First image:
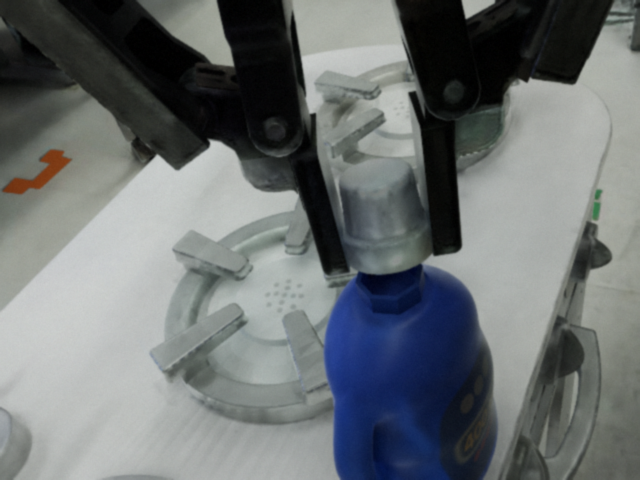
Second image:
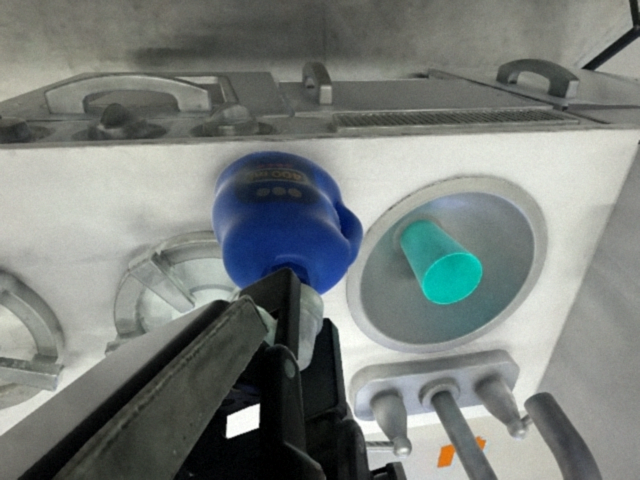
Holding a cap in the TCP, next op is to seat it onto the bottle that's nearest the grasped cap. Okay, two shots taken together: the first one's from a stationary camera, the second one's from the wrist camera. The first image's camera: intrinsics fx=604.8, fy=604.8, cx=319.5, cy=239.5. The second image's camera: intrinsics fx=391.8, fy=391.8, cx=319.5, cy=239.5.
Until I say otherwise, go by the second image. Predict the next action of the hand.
Tilt the cap's back end 13° right and 6° to the near side, pivoting on its leading end. Shift the cap 2.0 mm to the far side. Then guide it straight on.
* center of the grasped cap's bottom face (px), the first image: [390, 250]
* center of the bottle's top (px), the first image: [388, 273]
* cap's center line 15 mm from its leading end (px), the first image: [380, 201]
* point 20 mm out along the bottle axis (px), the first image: [377, 223]
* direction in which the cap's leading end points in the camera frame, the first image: [0.23, 0.85, 0.48]
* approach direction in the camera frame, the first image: [0.22, 0.70, 0.68]
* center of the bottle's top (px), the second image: [288, 291]
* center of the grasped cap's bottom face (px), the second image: [290, 304]
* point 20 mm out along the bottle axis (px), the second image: [293, 326]
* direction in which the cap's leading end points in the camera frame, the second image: [0.05, -0.60, 0.80]
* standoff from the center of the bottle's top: 10.2 mm
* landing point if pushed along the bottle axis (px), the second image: [288, 287]
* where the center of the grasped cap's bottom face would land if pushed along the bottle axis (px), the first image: [395, 275]
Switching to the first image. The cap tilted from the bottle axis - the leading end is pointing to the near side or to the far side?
near side
